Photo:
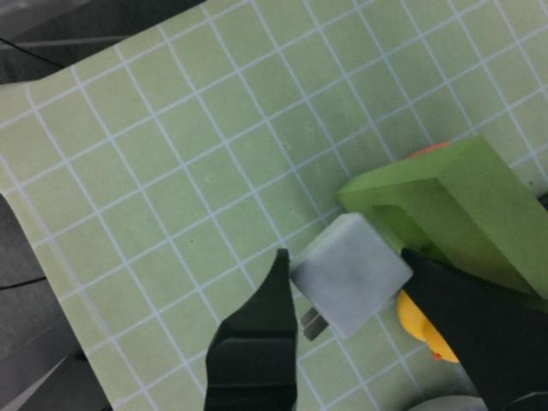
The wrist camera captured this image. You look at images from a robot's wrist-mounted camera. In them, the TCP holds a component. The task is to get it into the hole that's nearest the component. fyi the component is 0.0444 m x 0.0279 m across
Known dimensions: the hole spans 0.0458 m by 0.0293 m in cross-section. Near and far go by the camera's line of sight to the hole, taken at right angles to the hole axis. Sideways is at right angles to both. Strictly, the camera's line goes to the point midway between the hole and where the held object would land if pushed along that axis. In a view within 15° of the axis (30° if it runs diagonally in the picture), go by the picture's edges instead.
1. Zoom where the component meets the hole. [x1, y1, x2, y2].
[270, 160, 500, 390]
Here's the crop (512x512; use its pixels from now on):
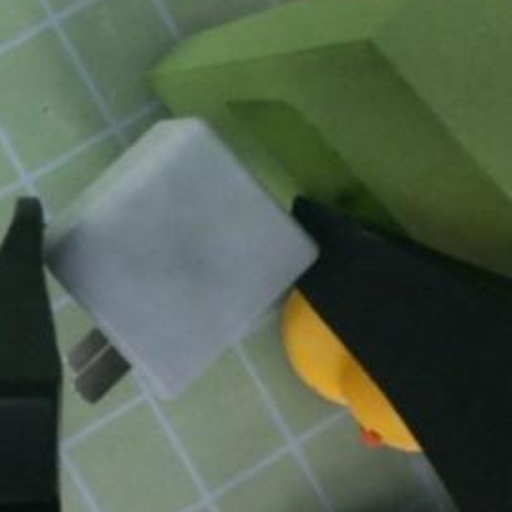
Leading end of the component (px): [236, 175]
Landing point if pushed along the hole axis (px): [275, 138]

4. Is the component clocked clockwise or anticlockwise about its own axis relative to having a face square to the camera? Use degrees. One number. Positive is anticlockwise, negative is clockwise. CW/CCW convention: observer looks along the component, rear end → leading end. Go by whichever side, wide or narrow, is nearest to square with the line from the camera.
-22
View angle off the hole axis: 69 deg
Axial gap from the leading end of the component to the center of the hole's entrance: 14.4 mm

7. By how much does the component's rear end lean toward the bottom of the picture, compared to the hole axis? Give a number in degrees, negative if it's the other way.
0

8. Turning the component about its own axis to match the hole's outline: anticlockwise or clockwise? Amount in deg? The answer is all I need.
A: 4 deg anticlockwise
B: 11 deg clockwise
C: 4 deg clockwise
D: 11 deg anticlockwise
C
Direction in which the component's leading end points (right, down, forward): [0.75, -0.66, 0.07]
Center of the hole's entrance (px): [310, 166]
